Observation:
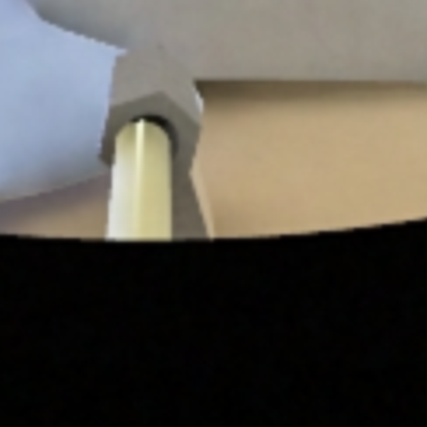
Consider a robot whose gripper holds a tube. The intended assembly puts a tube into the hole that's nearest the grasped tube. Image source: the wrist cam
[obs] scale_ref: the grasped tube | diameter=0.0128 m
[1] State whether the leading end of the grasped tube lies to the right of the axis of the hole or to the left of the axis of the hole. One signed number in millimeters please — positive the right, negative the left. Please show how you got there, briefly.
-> Leading end at [142, 145], hole at [149, 142]
Gap along the axis ≈ 2.1 mm
Pushed straight in, it lands at [142, 142]
Its miss has a component of 6.8 px to the left
Scale that way ≈ 4.16 px/mm
Offset = 6.8 / 4.16 = 1.6 mm
Answer: -1.6

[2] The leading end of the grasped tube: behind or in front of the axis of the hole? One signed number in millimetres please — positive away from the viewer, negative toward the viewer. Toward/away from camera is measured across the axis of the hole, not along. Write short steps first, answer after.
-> Leading end at [142, 145], hole at [149, 142]
Gap along the axis ≈ 2.1 mm
Pushed straight in, it lands at [142, 142]
Its miss has a component of 0.3 px away from the viewer
Scale that way ≈ 3.93 px/mm
Offset = 0.3 / 3.93 = 0.1 mm
Answer: +0.1

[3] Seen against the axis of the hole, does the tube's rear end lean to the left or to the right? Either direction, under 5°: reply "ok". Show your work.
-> Leading end at [142, 145]
30 mm back along its center line: [139, 213]
If it were straight, that would be at [141, 193]
The difference has a component of 2.1 px to the left
At about 4.83 px/mm, that's 2.1 / 4.83 = 0.4 mm
Its rear end leans asin(0.4 / 30) = 1° that way, so its leading end points to the right
Answer: ok

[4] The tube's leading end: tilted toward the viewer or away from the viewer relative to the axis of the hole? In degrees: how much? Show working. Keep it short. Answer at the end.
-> Leading end at [142, 145]
30 mm back along its center line: [139, 213]
If it were straight, that would be at [141, 193]
The difference has a component of 21.2 px away from the viewer
At about 4.45 px/mm, that's 21.2 / 4.45 = 4.8 mm
Its rear end leans asin(4.8 / 30) = 9° that way, so its leading end points toward the viewer
Answer: 9° toward
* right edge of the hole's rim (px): [179, 142]
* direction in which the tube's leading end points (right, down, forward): [0.03, -0.55, 0.83]
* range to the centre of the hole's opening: 20.7 cm
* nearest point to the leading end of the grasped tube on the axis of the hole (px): [149, 145]
